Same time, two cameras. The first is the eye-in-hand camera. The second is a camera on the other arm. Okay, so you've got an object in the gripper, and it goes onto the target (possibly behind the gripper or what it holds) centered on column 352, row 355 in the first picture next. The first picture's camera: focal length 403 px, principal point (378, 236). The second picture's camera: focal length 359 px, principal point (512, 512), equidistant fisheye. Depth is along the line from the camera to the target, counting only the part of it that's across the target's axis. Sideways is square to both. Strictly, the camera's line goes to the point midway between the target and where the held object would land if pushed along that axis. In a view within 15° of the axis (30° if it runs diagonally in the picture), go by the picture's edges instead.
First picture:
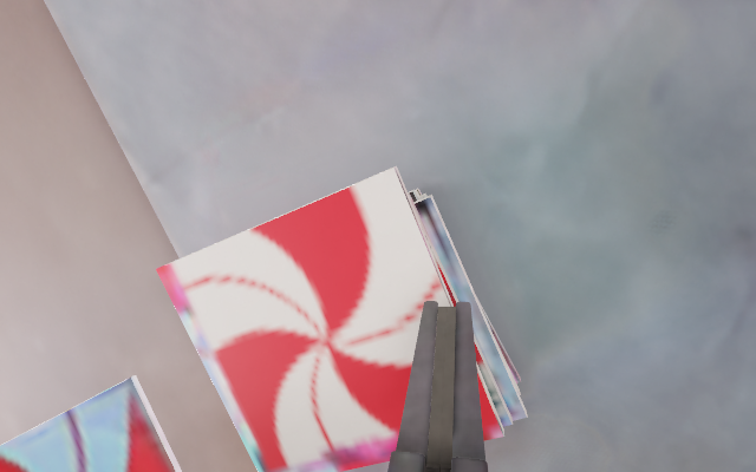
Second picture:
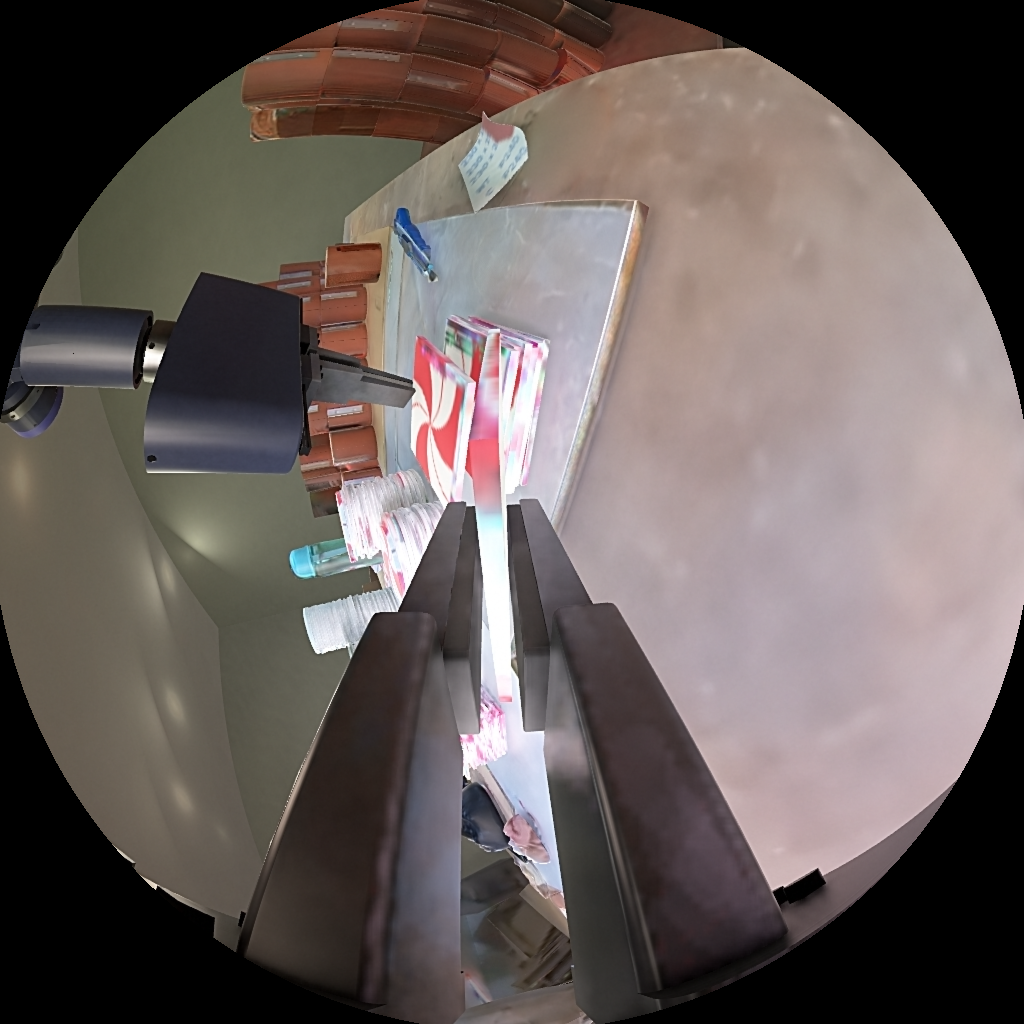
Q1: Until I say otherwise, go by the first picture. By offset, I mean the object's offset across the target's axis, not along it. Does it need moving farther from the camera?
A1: Yes.
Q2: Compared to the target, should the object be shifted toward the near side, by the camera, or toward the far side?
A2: Toward the far side, 10 mm.
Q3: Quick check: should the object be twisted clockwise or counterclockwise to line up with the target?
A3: counterclockwise
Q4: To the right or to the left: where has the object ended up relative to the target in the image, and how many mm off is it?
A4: To the left, 12 mm
